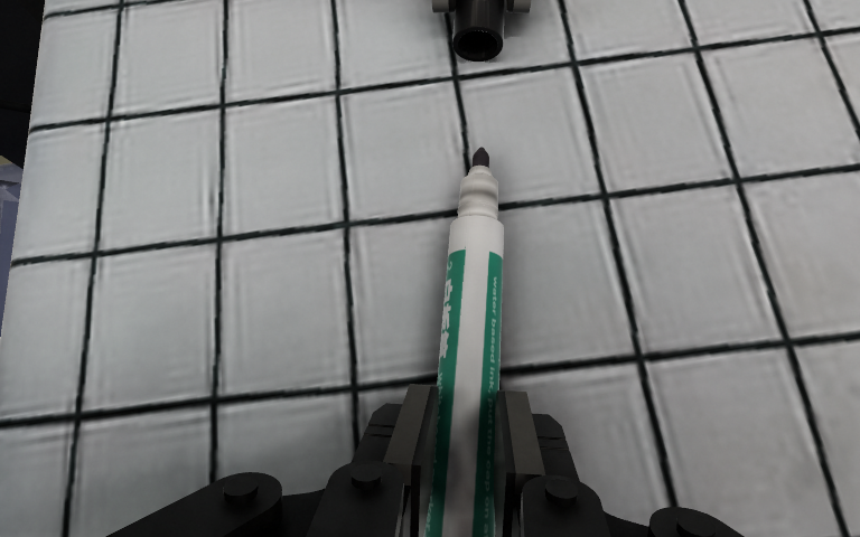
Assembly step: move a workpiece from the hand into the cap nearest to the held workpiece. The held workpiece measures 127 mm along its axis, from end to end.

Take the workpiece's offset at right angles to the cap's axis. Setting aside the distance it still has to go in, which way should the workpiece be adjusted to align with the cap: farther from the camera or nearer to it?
Nearer
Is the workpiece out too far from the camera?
Yes
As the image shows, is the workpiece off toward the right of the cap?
Yes
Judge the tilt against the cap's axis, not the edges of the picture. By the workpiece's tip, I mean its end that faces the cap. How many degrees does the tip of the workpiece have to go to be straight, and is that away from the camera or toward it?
3.2°, toward the camera
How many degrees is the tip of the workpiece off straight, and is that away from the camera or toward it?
3.2°, away from the camera
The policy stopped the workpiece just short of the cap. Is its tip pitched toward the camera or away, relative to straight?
Its tip is pitched away from the camera.
